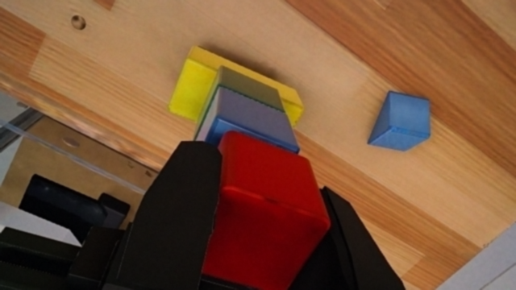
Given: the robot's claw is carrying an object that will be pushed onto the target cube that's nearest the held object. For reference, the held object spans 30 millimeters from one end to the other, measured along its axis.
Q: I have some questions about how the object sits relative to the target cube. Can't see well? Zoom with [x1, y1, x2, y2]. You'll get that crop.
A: [120, 20, 390, 290]
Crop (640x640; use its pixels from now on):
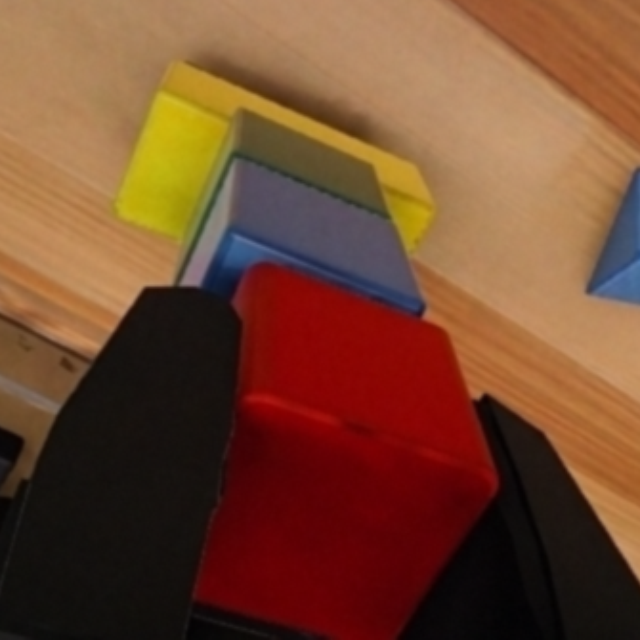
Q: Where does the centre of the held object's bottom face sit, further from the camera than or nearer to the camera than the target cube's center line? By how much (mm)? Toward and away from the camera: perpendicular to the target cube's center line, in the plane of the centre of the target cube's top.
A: Further, 3.6 mm
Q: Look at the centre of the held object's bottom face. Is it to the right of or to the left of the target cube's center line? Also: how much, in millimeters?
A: Right, 3.3 mm
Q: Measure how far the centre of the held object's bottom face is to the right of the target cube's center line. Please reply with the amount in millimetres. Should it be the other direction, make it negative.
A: +3.3
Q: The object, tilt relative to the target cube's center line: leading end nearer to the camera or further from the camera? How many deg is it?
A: Nearer, 1°
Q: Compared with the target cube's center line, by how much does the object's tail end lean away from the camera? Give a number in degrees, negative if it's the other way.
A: +1
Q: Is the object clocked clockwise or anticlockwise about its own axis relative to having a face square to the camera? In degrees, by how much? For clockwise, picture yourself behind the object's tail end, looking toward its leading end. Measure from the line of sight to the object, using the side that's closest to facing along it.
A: Clockwise, 27°
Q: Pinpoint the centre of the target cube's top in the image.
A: (287, 356)
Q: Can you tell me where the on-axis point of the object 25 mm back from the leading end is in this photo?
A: (321, 504)
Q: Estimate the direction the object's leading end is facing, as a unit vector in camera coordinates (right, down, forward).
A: [-0.05, -0.47, 0.88]
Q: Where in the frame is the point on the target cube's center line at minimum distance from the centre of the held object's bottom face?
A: (287, 358)
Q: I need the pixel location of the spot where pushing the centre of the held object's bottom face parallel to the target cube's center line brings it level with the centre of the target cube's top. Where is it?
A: (313, 377)
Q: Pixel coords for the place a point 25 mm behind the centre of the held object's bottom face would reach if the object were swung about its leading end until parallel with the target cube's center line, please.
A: (322, 500)
